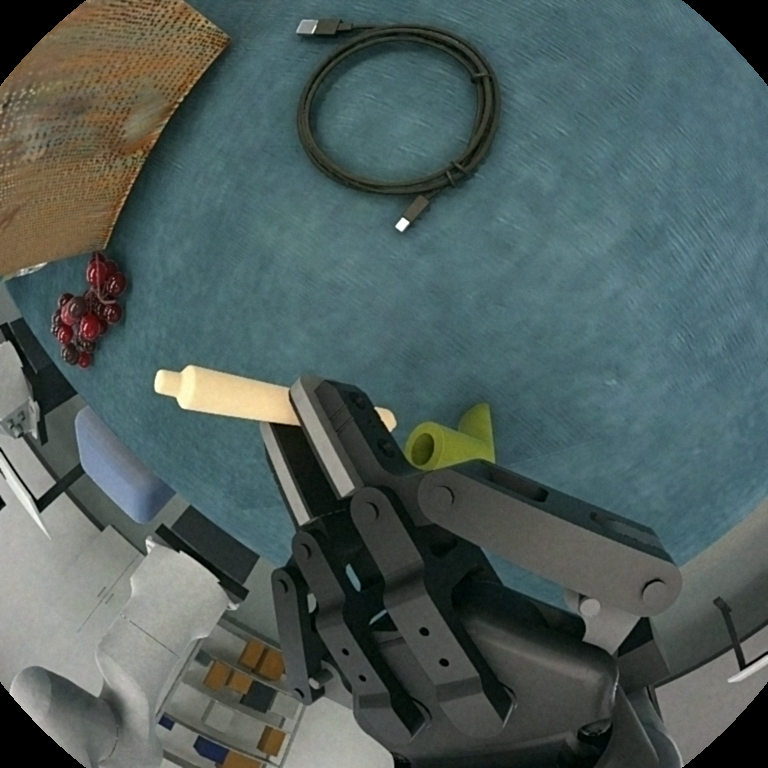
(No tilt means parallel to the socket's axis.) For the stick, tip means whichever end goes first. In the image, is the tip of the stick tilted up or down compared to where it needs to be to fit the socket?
up
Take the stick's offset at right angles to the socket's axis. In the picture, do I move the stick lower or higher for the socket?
Move it lower in the picture.
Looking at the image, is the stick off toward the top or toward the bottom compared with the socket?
It's off toward the top of the image.
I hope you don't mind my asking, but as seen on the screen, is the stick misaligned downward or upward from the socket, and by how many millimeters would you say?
Upward, 7 mm
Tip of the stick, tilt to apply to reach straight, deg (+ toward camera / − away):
22.4°
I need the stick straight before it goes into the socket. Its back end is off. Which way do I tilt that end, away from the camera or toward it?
Away from the camera.
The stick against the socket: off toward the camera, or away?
away
